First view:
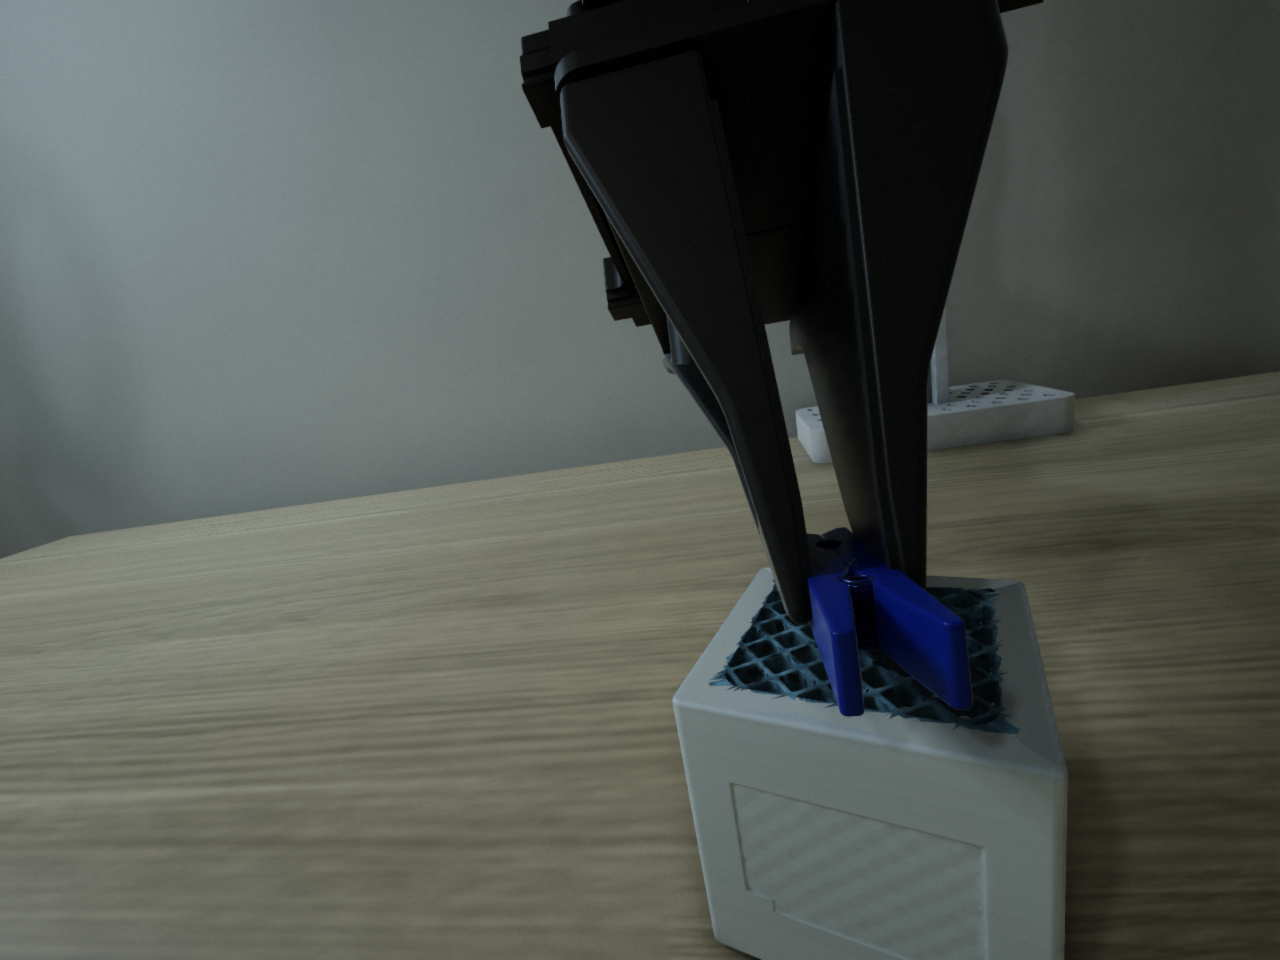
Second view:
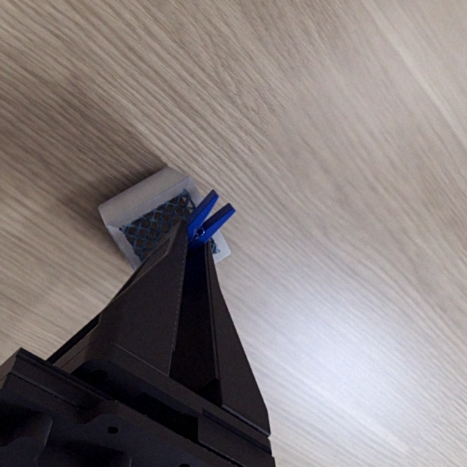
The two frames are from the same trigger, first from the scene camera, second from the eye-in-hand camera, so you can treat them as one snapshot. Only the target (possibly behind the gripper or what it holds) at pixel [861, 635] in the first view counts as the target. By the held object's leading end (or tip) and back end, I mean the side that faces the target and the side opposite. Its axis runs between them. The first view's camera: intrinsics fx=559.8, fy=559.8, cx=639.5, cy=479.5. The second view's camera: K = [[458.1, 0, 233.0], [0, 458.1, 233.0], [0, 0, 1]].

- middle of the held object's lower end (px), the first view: (849, 625)
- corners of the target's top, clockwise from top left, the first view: (760, 565), (1025, 578), (1074, 780), (666, 702)
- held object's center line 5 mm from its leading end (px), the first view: (845, 586)
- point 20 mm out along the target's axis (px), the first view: (850, 491)
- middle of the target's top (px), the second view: (172, 240)
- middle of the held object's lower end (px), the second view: (185, 237)
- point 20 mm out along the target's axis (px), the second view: (184, 253)
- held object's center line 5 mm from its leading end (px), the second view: (187, 242)
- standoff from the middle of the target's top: 4.1 mm
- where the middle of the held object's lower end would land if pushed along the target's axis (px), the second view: (182, 234)
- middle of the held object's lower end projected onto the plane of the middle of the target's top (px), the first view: (852, 654)
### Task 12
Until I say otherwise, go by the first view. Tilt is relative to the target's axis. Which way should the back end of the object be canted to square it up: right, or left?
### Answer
It should be canted right.
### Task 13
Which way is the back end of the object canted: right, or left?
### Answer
It's canted left.
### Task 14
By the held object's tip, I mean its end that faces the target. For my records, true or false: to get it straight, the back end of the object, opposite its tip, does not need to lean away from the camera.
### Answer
True
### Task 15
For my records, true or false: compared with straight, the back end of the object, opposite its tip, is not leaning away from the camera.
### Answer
False
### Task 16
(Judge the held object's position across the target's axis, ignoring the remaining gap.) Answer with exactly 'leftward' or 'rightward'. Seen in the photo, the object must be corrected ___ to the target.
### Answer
rightward
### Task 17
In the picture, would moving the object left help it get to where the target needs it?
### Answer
No
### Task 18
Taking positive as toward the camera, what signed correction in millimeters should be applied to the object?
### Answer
-4.7 mm
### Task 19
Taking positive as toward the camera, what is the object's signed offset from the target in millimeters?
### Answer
+4.7 mm
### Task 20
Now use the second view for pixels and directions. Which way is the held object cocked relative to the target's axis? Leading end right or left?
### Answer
right
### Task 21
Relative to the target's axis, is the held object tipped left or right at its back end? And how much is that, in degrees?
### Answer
left, 7°
